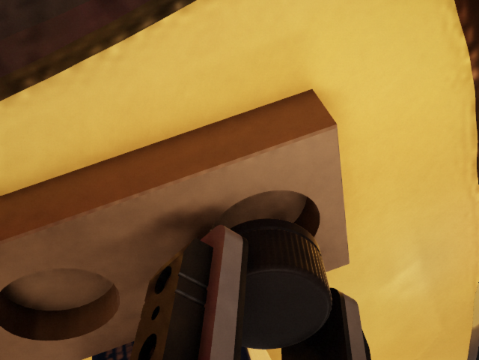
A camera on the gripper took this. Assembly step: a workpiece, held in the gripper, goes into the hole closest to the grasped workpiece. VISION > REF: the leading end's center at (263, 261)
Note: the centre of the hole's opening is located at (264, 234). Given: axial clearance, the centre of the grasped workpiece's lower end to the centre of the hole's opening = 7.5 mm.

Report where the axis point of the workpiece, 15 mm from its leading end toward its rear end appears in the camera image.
(269, 305)

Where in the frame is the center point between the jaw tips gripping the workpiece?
(266, 301)

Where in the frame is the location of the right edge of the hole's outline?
(319, 212)

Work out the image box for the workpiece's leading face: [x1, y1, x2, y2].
[207, 217, 320, 299]

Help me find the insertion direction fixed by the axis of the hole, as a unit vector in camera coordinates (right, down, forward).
[-0.26, -0.65, 0.71]

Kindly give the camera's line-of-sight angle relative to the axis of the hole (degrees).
51°

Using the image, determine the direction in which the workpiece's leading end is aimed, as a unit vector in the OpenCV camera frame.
[-0.05, -0.57, 0.82]

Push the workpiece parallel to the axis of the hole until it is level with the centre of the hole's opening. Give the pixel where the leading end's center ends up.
(255, 240)

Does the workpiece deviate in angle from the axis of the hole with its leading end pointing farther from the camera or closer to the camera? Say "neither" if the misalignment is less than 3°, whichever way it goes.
Farther

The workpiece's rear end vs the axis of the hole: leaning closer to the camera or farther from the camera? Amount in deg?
Closer, 10°

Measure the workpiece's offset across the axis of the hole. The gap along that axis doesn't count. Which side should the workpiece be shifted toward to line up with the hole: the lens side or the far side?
the lens side

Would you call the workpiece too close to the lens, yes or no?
No

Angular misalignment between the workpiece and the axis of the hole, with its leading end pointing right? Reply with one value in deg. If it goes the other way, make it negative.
10
